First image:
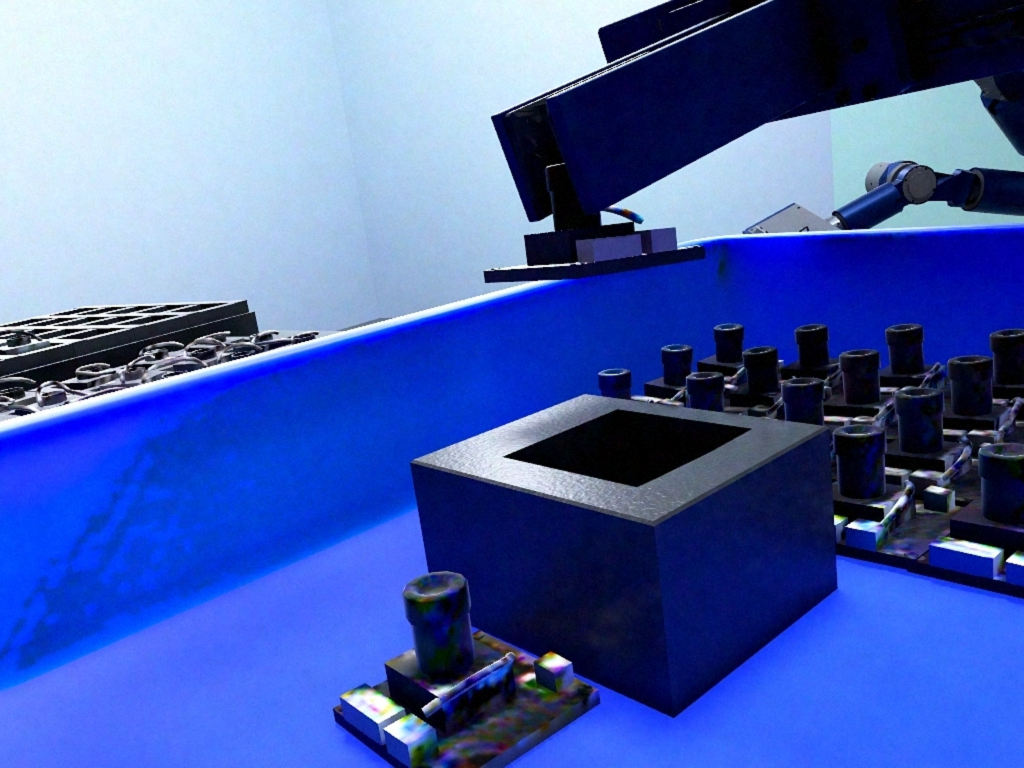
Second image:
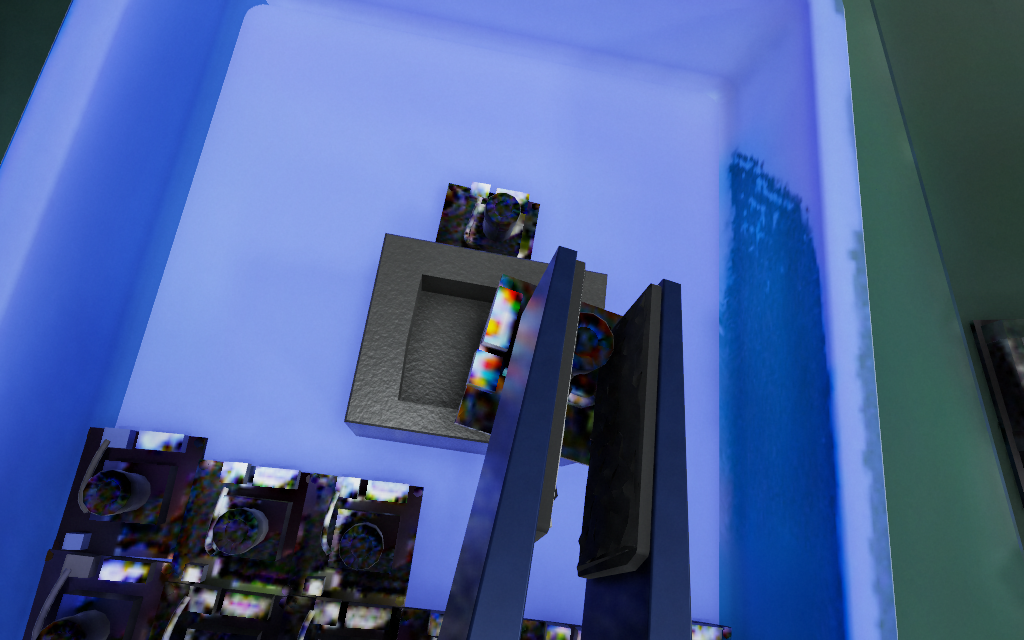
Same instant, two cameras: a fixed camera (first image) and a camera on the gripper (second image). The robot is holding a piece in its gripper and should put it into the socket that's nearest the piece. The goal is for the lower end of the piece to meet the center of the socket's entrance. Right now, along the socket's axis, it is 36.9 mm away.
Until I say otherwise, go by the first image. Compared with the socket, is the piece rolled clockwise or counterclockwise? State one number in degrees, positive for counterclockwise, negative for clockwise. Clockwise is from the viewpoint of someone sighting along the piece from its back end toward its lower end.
-8
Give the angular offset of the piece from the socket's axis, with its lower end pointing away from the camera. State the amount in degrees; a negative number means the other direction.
-4
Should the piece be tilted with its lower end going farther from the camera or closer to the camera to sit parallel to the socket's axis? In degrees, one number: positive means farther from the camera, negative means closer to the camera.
+4
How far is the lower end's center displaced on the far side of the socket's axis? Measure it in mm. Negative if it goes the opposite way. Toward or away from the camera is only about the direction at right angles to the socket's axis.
+21.7
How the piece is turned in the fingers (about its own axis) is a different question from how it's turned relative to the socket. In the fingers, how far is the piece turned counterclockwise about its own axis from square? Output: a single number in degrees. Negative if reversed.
-3
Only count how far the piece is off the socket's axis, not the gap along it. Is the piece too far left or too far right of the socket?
left
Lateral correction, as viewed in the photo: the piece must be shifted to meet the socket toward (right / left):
Right
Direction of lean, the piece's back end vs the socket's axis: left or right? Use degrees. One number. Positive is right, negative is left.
0
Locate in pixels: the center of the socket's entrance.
(627, 443)
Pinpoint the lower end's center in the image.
(592, 271)
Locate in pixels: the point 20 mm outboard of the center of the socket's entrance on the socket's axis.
(617, 357)
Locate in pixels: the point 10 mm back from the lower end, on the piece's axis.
(587, 229)
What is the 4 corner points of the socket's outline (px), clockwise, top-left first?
(501, 456), (617, 409), (755, 429), (639, 487)
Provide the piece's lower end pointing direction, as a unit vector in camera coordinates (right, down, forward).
[0.12, 0.98, 0.16]
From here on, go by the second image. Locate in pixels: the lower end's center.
(551, 372)
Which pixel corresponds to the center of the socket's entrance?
(474, 345)
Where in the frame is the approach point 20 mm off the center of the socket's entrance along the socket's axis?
(481, 327)
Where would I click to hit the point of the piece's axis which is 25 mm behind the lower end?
(582, 354)
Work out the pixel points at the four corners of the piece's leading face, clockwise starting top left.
(500, 277), (639, 325), (604, 471), (454, 423)
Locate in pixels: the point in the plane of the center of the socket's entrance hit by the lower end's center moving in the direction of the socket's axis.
(524, 397)
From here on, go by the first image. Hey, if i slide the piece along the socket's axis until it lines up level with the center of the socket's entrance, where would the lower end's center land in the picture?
(608, 417)
